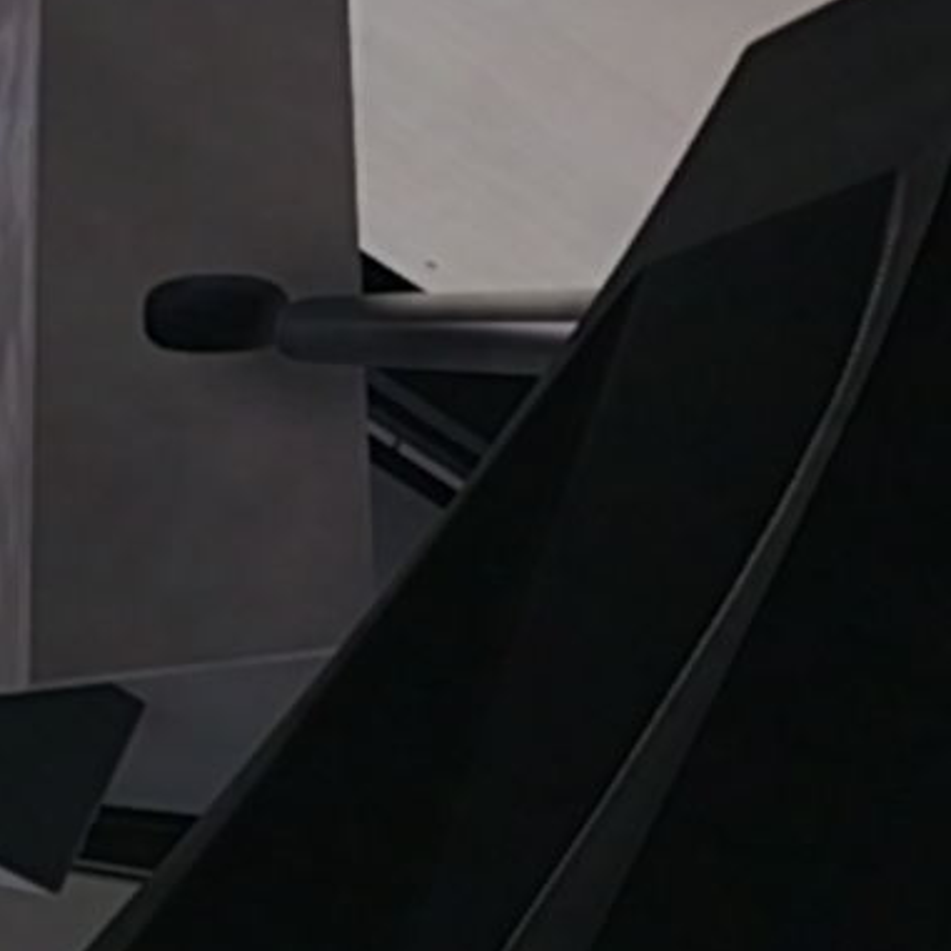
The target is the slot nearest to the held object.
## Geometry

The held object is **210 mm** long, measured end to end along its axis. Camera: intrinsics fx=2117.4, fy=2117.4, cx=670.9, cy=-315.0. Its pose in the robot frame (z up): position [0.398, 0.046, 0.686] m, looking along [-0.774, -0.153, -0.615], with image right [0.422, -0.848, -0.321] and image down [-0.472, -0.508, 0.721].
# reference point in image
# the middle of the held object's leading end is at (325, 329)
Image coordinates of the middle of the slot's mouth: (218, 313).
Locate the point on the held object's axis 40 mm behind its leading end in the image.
(537, 327)
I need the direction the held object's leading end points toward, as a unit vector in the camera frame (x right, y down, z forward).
[-0.47, 0.26, 0.84]
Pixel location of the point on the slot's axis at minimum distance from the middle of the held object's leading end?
(240, 305)
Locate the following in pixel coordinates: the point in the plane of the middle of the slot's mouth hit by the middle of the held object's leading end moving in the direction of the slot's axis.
(303, 337)
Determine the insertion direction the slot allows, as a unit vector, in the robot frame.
[-0.98, 0.18, 0.00]
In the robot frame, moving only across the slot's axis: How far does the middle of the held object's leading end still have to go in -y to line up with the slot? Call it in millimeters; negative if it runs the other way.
-7.1
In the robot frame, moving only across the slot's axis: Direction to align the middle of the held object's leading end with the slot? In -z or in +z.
+z
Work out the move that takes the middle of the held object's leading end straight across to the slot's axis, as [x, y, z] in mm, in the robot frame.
[1.3, 7.1, 1.9]
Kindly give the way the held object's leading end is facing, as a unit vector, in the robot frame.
[-0.97, 0.14, -0.18]
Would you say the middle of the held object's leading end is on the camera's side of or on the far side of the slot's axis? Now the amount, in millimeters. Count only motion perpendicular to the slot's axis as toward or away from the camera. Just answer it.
Far side, 6.4 mm
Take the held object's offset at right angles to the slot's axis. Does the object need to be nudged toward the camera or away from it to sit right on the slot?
Toward it
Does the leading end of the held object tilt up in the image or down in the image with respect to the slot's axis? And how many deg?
Up, 5°
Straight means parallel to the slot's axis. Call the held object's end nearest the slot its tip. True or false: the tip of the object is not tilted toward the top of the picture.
False
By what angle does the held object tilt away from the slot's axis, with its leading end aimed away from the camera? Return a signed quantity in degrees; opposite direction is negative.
9
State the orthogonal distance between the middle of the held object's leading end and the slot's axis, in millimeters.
7.5 mm
